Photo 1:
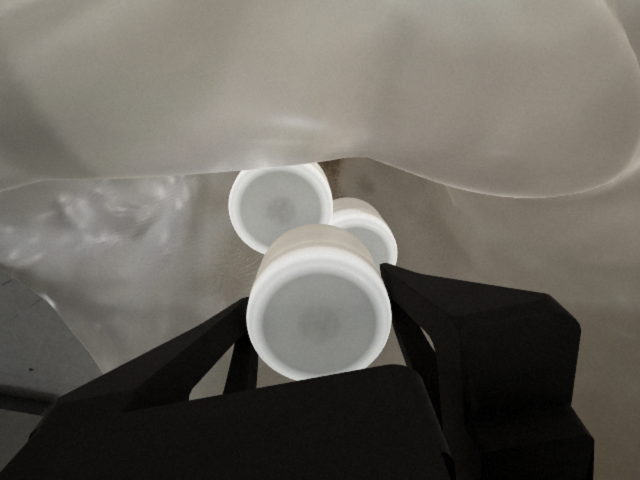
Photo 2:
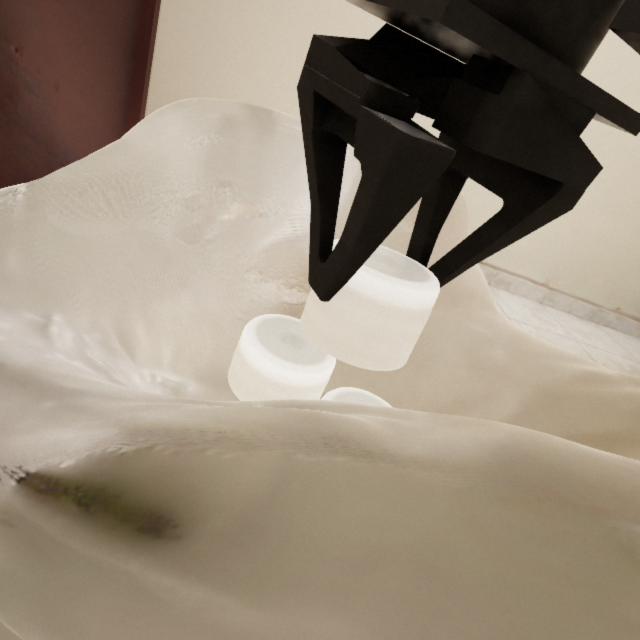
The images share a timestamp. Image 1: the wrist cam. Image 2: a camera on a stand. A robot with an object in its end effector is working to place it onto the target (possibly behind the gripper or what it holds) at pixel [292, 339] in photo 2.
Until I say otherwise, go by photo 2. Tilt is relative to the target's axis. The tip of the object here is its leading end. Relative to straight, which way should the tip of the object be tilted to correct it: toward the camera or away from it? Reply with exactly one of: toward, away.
away
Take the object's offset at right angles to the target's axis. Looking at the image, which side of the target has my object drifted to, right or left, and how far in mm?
Right, 28 mm
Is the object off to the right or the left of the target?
It's off to the right.
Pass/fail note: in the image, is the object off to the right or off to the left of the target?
Off to the right
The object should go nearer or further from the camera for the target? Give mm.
Further, 14 mm.
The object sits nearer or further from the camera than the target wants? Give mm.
Nearer, 14 mm.
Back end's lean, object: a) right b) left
b
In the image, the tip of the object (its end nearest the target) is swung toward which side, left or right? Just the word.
right
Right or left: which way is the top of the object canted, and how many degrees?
Left, 3 degrees
